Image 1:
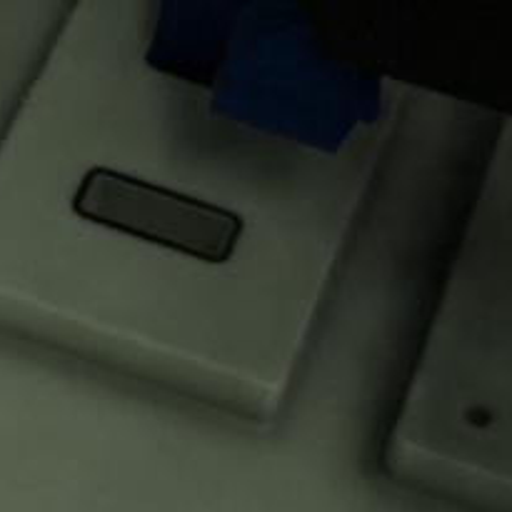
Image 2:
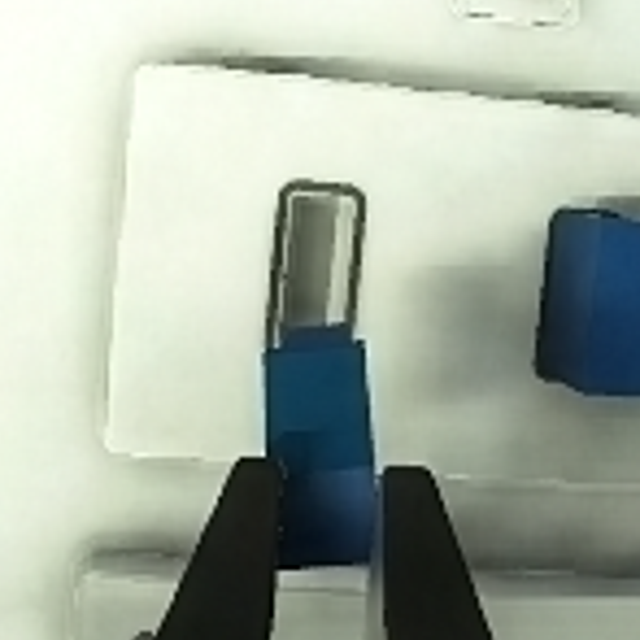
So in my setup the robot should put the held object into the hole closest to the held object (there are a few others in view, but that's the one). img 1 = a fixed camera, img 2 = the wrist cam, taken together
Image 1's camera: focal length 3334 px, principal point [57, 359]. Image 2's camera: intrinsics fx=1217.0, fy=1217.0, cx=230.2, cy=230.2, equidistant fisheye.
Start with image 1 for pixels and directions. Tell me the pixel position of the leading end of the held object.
[274, 114]
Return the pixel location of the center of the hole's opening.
[157, 214]
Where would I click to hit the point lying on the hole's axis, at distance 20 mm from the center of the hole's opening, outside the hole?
[185, 107]
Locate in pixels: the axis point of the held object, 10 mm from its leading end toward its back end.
[303, 69]
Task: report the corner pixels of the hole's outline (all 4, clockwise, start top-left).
[99, 175], [231, 220], [216, 254], [83, 207]
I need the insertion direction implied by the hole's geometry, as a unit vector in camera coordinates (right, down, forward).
[-0.17, 0.69, 0.70]
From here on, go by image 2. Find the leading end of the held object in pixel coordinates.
[324, 405]
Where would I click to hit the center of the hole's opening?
[315, 274]
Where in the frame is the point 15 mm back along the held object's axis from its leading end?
[324, 466]
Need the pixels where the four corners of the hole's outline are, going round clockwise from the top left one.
[292, 194], [352, 199], [337, 353], [278, 349]
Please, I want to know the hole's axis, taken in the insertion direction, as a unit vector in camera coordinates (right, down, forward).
[-0.06, -0.05, 1.00]
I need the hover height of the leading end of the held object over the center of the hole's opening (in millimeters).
25 mm
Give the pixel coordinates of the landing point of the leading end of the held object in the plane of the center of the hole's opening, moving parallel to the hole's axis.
[297, 367]
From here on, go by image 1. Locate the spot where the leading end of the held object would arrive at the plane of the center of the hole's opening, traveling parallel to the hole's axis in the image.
[236, 247]
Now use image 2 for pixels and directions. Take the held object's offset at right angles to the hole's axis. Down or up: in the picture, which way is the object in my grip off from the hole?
down
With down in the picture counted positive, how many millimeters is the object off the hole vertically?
12 mm
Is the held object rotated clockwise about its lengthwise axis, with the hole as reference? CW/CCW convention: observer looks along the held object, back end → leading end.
No
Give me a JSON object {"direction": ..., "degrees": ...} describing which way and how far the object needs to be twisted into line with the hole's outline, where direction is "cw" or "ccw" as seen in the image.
{"direction": "cw", "degrees": 12.3}
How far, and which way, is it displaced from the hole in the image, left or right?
2 mm left
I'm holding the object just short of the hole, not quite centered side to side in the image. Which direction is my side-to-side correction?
Rightward.
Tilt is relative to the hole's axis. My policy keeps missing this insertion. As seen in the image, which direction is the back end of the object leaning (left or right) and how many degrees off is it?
Left, 7.5 degrees
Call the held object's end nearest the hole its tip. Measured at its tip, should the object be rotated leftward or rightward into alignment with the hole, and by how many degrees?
Leftward, 7.5°
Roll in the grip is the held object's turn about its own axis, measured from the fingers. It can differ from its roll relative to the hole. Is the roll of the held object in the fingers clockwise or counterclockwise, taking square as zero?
Counterclockwise
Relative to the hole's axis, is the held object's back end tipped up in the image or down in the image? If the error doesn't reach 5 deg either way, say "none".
Down
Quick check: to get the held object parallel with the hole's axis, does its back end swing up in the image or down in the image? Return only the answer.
Up
